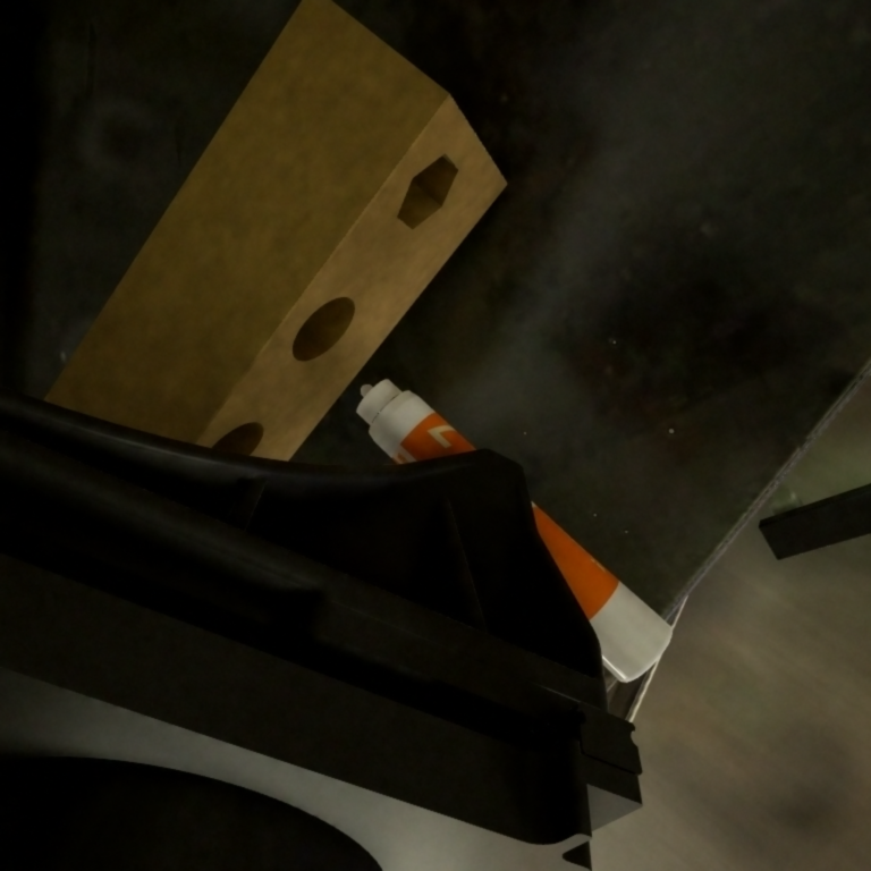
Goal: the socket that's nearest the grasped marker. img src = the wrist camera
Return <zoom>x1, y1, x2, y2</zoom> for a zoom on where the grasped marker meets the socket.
<zoom>200, 210, 450, 460</zoom>
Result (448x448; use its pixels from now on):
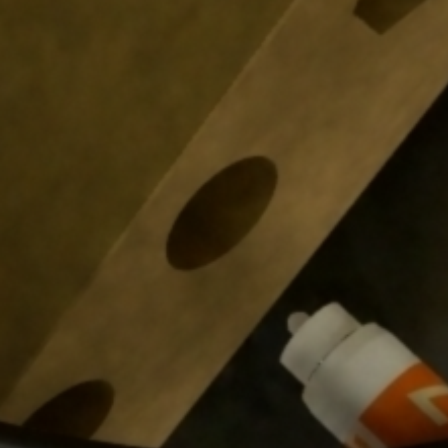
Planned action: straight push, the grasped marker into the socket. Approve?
Not yet. Swing the grasped marker's tail end 4 deg to the near side, pivoting on its leading end. Shift the grasped marker 4 mm toward the top of the picture. Then guide it straight in.
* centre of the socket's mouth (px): [223, 214]
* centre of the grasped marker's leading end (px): [291, 315]
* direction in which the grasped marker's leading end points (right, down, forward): [-0.72, -0.68, 0.15]
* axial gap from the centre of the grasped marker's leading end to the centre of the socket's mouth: 20 mm
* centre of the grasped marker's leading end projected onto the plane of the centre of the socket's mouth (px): [205, 232]
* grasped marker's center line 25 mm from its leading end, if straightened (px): [405, 427]
